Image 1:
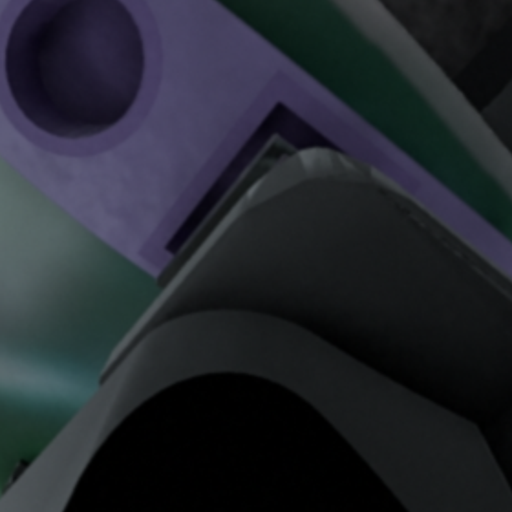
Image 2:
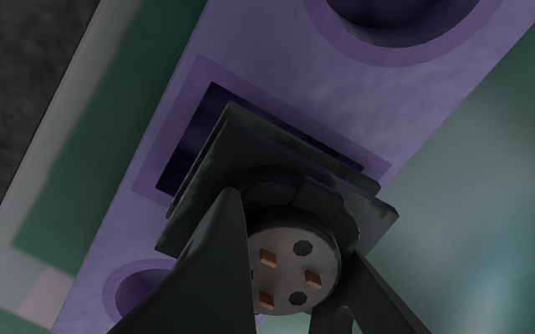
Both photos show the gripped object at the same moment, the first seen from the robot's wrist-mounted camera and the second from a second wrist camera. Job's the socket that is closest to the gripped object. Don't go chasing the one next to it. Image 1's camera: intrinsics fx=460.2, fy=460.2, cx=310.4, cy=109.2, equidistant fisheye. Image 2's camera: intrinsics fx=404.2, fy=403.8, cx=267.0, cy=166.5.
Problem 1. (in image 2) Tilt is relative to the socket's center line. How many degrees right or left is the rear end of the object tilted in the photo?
5° right.
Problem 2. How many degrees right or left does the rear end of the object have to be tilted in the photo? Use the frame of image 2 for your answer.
5° left.
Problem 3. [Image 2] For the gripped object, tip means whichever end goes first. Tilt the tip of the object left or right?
Right
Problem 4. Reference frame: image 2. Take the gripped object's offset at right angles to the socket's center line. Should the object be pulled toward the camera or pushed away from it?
pulled
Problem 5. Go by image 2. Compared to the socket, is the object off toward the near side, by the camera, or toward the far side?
Toward the far side, 1.2 mm.
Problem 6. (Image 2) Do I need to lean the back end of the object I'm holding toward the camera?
No.
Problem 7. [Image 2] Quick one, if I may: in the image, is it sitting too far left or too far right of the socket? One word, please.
right
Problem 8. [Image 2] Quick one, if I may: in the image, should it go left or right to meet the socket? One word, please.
left
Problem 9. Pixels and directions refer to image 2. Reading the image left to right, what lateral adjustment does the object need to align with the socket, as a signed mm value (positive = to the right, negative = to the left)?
-5.3 mm
